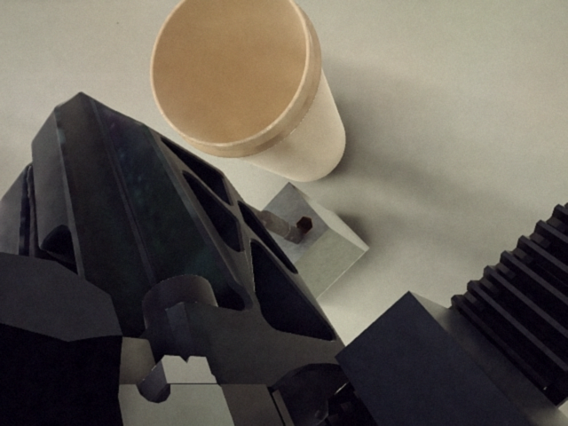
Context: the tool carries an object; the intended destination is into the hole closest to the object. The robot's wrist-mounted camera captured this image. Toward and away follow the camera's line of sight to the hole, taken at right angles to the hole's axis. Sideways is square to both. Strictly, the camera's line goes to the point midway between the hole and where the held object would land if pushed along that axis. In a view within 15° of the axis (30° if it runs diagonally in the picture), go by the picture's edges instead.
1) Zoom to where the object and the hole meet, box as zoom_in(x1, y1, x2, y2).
zoom_in(250, 190, 350, 290)
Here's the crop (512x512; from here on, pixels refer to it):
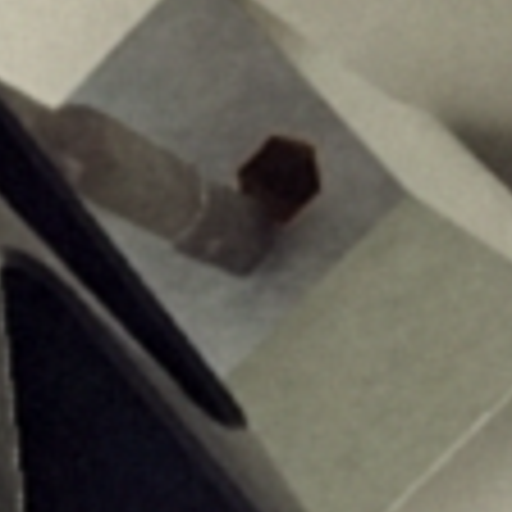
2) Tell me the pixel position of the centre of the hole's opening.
(278, 179)
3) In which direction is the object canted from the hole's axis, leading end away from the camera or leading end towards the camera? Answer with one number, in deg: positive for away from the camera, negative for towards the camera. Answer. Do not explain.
0
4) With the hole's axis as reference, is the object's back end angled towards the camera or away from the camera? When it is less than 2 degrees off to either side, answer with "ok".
ok
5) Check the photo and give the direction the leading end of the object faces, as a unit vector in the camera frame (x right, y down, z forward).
[0.53, 0.32, 0.79]
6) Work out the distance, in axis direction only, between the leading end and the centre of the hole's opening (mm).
0.5 mm
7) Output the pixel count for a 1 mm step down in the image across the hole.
12.2
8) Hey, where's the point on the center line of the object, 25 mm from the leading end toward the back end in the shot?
(69, 146)
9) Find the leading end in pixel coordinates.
(244, 241)
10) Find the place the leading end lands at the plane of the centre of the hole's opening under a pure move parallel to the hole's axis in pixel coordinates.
(247, 243)
